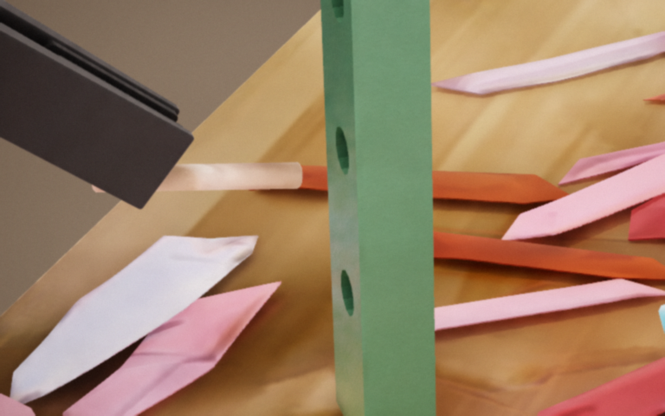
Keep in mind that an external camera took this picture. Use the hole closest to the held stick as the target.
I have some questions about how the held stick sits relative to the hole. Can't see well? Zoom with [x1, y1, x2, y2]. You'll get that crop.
[180, 80, 370, 270]
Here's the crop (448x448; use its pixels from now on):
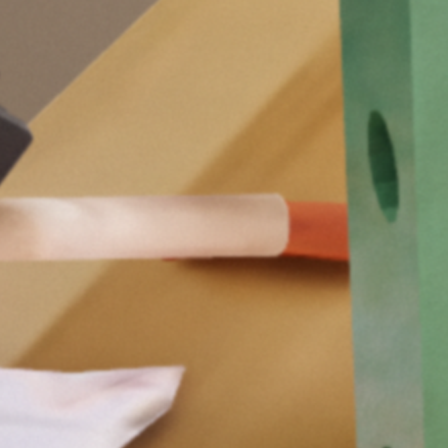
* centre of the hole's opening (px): (383, 166)
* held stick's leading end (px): (283, 224)
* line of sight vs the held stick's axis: 75°
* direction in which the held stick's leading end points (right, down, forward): [0.96, -0.02, 0.27]
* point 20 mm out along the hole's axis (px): (208, 193)
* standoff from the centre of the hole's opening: 11.7 mm
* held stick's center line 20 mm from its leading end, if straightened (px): (108, 252)
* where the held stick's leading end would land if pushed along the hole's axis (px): (384, 208)

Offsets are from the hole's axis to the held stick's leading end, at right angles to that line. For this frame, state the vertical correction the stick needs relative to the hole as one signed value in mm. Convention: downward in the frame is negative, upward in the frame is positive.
+4.7 mm

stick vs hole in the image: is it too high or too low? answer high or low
low

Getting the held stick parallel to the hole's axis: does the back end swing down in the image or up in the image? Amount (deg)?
8° down

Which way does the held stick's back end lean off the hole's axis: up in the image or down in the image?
up

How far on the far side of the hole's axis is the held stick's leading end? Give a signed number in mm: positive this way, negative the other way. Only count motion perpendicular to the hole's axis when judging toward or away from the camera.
2.8

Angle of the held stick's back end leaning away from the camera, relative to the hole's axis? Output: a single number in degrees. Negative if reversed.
-3

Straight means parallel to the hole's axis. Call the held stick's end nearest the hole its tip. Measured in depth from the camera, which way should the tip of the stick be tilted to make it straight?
Toward the camera
